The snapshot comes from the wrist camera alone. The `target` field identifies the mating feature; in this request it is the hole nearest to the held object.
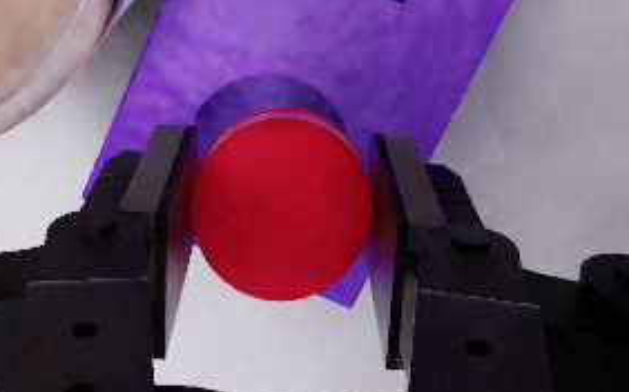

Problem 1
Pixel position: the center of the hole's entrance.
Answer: (267, 153)

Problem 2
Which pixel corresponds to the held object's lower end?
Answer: (281, 194)

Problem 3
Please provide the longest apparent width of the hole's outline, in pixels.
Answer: 163

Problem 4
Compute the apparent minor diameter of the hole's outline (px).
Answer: 155

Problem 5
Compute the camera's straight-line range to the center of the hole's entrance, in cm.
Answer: 18.2 cm

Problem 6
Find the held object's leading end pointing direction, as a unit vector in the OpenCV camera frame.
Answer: [0.02, -0.01, 1.00]

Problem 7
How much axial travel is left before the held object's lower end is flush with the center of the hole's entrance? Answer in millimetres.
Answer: 22.4 mm

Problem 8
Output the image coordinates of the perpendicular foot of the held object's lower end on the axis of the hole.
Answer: (262, 202)

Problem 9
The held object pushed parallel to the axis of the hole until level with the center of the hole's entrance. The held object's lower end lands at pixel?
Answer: (283, 146)

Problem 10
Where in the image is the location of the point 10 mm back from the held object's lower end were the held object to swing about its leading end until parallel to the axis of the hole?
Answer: (280, 220)

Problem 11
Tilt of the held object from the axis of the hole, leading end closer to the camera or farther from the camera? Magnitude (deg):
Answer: 14.0 degrees farther

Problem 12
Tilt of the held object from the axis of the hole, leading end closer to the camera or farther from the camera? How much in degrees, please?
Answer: 14.0 degrees farther

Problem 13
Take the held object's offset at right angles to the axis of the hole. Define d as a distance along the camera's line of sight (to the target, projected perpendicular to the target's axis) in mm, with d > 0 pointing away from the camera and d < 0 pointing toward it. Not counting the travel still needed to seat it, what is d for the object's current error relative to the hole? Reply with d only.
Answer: -1.7

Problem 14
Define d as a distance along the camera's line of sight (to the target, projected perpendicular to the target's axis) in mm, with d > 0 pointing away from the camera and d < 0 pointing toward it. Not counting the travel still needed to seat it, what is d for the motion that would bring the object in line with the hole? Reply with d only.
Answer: 1.7
